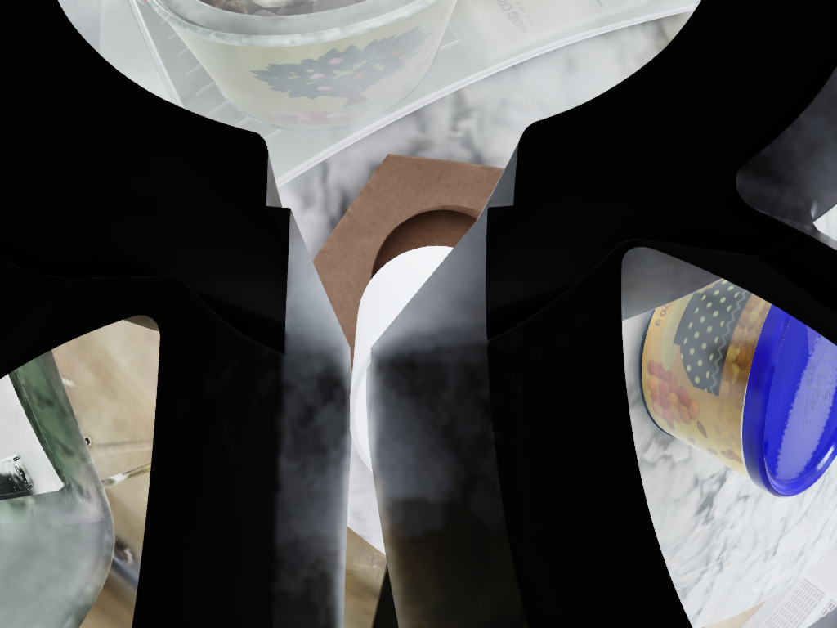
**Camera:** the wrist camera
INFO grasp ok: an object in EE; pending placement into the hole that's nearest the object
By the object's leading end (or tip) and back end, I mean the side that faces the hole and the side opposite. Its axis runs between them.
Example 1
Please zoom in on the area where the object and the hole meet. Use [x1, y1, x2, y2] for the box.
[300, 70, 700, 470]
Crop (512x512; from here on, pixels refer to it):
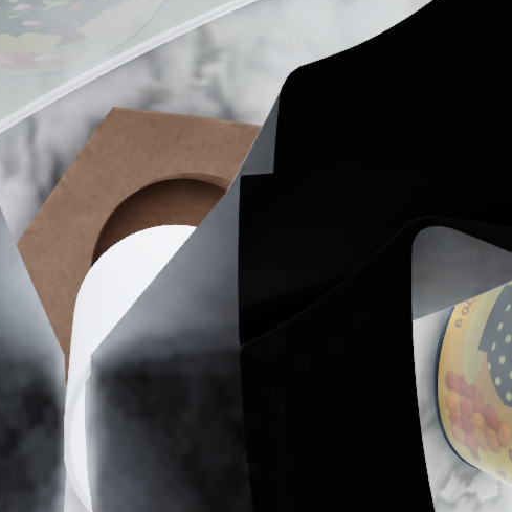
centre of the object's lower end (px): [170, 317]
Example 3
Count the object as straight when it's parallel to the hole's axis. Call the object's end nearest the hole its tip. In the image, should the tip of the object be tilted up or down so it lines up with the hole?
down
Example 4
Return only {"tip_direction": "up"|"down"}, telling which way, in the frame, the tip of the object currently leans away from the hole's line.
{"tip_direction": "up"}
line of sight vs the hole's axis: 13°
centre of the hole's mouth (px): [193, 276]
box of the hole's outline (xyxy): [91, 173, 288, 377]
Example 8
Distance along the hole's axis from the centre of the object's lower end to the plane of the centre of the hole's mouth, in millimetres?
Can't tell exactly from nearly end-on: probably 4 to 17 mm. A look from the side would settle it.
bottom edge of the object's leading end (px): [166, 400]
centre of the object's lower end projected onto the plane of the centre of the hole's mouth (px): [165, 314]
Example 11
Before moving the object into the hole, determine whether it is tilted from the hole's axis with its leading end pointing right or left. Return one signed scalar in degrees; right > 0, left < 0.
0
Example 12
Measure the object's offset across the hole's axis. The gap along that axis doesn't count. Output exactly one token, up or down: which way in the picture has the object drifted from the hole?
down
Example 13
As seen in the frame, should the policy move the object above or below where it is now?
Above
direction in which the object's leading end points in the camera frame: [-0.12, -0.37, 0.92]
